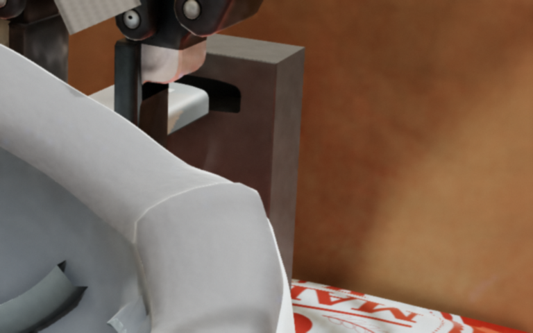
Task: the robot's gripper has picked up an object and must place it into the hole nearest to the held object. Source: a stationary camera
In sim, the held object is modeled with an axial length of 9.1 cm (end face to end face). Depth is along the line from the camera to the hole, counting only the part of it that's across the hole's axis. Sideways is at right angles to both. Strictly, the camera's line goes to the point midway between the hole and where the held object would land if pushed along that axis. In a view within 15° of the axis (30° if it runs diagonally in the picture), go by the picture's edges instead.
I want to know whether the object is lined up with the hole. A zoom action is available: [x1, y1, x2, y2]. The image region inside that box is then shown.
[90, 0, 320, 230]
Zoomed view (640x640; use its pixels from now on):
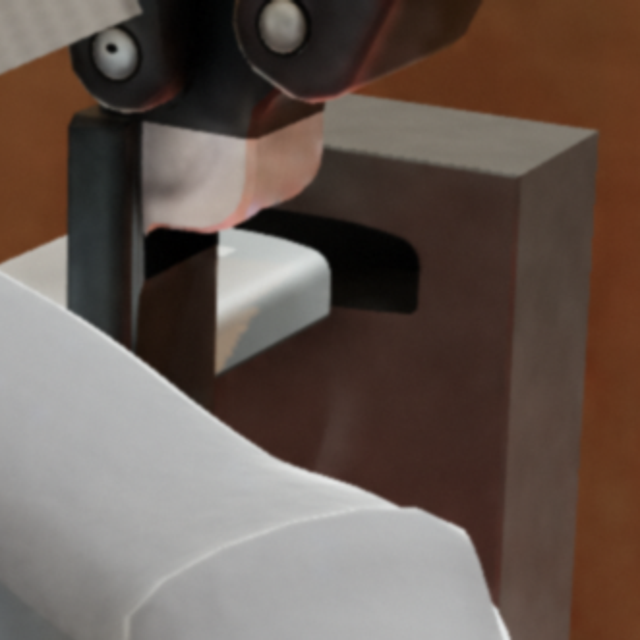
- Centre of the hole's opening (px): [296, 256]
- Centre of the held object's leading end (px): [214, 264]
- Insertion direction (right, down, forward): [0.39, -0.29, 0.87]
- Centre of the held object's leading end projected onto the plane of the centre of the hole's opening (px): [253, 243]

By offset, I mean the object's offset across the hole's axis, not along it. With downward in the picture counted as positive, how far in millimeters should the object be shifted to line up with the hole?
+4 mm

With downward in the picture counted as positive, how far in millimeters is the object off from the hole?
-4 mm

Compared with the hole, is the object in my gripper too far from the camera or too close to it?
It's too far from the camera.
